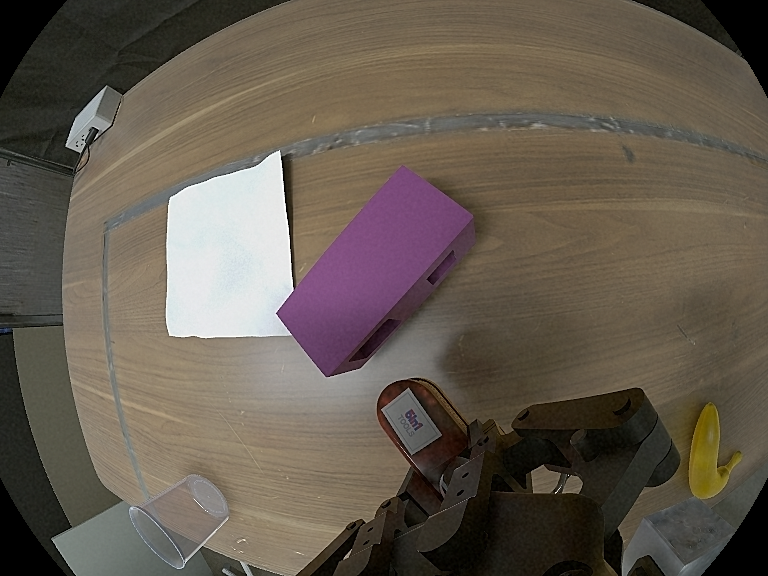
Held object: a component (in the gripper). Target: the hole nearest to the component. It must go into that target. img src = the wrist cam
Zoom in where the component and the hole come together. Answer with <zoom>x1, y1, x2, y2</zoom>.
<zoom>240, 240, 520, 520</zoom>
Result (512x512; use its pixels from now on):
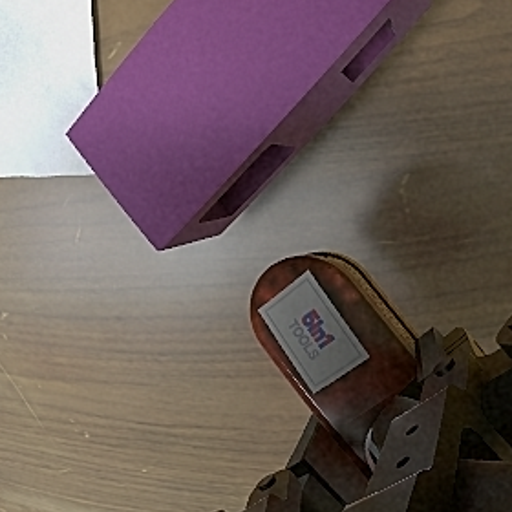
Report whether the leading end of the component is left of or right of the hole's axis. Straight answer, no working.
left
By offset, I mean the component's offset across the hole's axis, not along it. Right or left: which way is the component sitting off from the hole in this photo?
left
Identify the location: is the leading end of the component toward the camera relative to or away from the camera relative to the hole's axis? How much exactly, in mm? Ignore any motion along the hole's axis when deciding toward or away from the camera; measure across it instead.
Hard to tell from this view: somewhere between 14.0 mm toward and 3.0 mm toward. A closer look or another angle would help.
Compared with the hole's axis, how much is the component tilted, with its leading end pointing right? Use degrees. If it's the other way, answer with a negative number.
5
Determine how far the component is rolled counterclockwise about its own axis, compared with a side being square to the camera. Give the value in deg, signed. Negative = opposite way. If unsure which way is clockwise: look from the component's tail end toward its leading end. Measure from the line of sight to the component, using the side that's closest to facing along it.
18
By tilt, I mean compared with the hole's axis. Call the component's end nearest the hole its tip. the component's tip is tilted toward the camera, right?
no
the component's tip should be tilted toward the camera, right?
yes
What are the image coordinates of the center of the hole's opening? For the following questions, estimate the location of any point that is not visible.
[249, 183]
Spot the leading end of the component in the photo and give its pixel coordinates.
[282, 264]
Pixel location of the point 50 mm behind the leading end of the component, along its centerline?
[388, 394]
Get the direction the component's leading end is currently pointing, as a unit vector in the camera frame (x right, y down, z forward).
[-0.60, -0.69, 0.41]
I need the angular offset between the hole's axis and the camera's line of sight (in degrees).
77°
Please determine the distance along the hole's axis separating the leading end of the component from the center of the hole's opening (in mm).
27.3 mm
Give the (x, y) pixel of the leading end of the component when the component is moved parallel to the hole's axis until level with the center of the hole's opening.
[221, 198]
